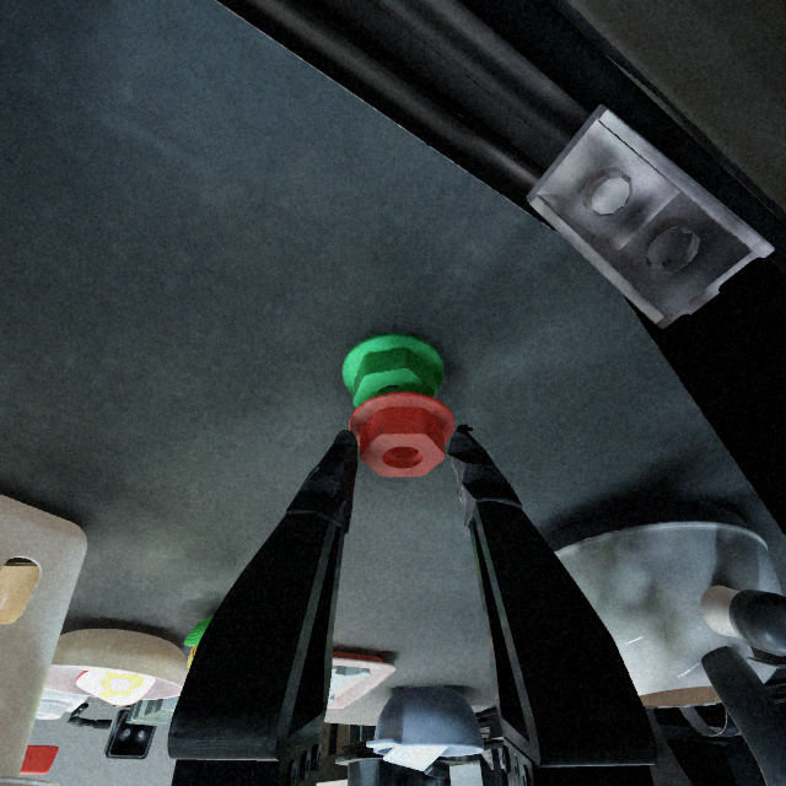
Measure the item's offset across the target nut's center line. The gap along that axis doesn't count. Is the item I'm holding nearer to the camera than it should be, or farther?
It's farther than it should be.

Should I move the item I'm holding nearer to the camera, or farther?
I should move it nearer.

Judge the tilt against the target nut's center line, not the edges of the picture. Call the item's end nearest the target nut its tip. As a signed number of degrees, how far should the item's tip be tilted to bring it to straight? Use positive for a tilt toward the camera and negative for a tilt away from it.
-3°

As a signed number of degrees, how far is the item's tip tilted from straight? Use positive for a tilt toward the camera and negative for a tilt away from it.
+3°

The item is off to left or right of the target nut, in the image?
Right

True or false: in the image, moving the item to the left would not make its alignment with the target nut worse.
True

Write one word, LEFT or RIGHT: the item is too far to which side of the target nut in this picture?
RIGHT
